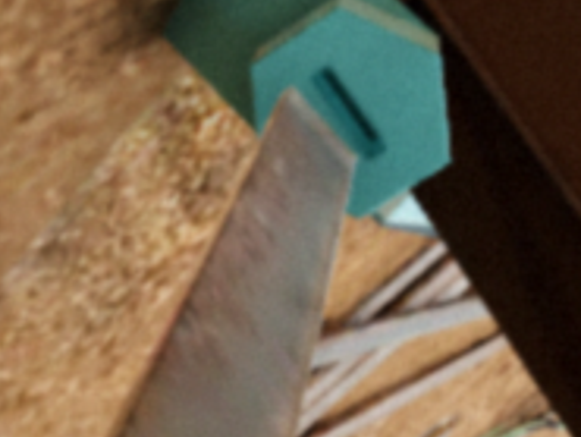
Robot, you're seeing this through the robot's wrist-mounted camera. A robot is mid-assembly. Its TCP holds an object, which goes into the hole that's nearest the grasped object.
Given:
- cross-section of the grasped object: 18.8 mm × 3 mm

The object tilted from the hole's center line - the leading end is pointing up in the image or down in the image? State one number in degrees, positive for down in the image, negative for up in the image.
0.8
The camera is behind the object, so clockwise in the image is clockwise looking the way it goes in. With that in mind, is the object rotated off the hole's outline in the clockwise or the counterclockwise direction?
It's rotated off in the counterclockwise direction.
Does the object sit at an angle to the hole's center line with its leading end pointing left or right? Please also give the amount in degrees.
Right, 0.5 deg
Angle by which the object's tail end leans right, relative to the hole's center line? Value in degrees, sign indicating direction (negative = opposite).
-0.5
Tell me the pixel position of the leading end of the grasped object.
[319, 125]
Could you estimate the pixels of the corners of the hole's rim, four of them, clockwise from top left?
[308, 77], [328, 64], [388, 149], [368, 162]
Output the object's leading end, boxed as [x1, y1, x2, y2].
[280, 84, 358, 167]
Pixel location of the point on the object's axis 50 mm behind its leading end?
[297, 187]
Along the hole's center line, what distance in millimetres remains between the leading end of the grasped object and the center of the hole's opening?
Unclear when looking along the axis: roughly 0 to 30 mm. A side view would settle it.
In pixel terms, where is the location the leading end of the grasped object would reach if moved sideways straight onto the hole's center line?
[345, 126]
